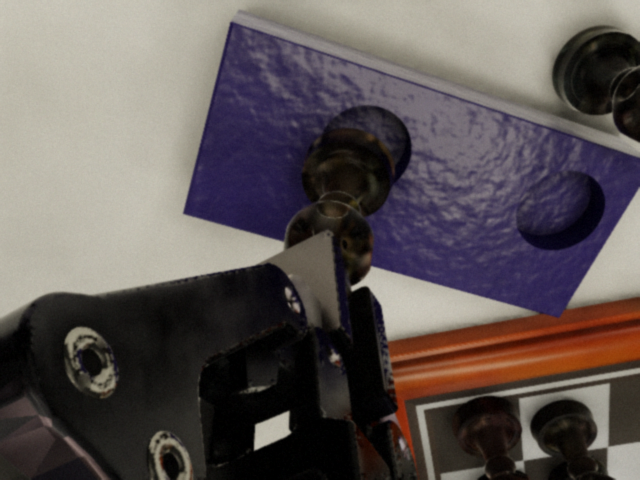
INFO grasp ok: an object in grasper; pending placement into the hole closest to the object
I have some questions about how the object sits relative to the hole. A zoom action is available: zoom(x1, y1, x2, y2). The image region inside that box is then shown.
zoom(230, 50, 440, 260)
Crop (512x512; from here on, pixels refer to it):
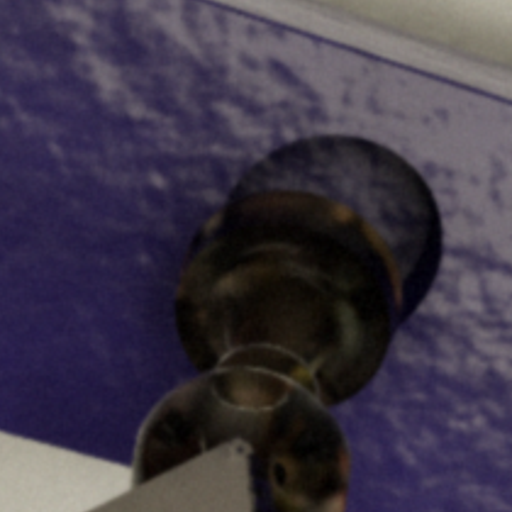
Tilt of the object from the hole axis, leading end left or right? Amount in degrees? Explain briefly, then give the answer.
Leading end at x=291, y=288
30 mm back along its center line: x=255, y=407
If it were straight, that would be at x=308, y=381
The difference has a component of 57.8 px left
At about 8.44 px/mm, that's 57.8 / 8.44 = 6.8 mm
Its rear end leans asin(6.8 / 30) = 13° that way, so its leading end points right
=> 13 degrees right
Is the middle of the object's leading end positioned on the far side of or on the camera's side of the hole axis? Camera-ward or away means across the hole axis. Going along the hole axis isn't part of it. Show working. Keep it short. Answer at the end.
Leading end at x=291, y=288, hole at x=329, y=247
Gap along the axis ≈ 4.4 mm
Pushed straight in, it lands at x=289, y=276
Its miss has a component of 20.3 px away from the camera
Scale that way ≈ 6.85 px/mm
Offset = 20.3 / 6.85 = 3.0 mm
=> Far side
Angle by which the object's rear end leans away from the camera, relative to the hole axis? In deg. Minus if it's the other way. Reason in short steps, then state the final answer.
Leading end at x=291, y=288
30 mm back along its center line: x=255, y=407
If it were straight, that would be at x=308, y=381
The difference has a component of 17.0 px away from the camera
At about 7.62 px/mm, that's 17.0 / 7.62 = 2.2 mm
Its rear end leans asin(2.2 / 30) = 4° that way, so its leading end points towards the camera
=> 4
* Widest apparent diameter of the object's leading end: 222 px
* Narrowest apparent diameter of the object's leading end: 194 px
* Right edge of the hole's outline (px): x=441, y=221
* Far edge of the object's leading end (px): x=314, y=382
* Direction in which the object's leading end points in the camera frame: [0.18, -0.57, 0.80]
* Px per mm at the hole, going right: 7.3
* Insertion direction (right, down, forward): [-0.02, -0.47, 0.88]
